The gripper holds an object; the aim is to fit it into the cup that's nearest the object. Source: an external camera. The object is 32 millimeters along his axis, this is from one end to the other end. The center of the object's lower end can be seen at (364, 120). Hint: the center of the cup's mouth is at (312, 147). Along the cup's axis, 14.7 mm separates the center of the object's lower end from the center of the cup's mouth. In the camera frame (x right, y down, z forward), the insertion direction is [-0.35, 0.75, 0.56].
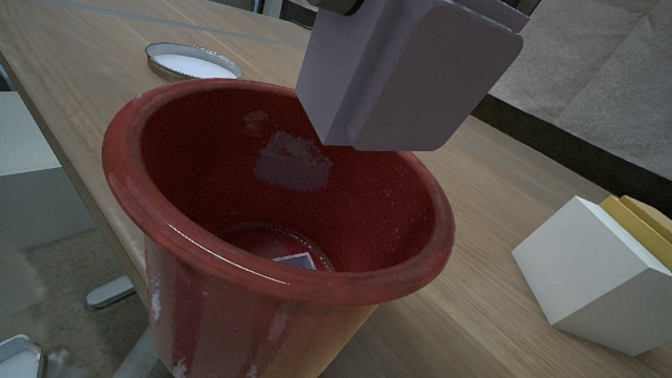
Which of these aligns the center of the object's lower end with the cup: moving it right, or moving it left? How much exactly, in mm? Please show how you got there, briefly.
Leading end at (364, 120), cup at (312, 147)
Gap along the axis ≈ 14.7 mm
Pushed straight in, it lands at (343, 167)
Its miss has a component of 35.6 px right
Scale that way ≈ 3.51 px/mm
Offset = 35.6 / 3.51 = 10.1 mm
Final answer: Left, 10.1 mm
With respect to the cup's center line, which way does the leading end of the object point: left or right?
Left
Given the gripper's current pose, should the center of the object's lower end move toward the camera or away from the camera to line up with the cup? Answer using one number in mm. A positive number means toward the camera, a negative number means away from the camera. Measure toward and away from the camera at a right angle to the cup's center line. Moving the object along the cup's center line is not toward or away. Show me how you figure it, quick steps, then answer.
Leading end at (364, 120), cup at (312, 147)
Gap along the axis ≈ 14.7 mm
Pushed straight in, it lands at (343, 167)
Its miss has a component of 6.3 px toward the camera
Scale that way ≈ 1.68 px/mm
Offset = 6.3 / 1.68 = 3.8 mm
Final answer: -3.8
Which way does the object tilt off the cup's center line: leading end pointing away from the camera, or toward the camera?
Away
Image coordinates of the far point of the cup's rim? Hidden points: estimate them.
(335, 106)
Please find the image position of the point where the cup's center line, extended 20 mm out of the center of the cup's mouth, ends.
(337, 80)
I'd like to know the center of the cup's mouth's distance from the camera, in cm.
8.0 cm
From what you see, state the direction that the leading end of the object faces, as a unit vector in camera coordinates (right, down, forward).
[-0.36, 0.64, 0.67]
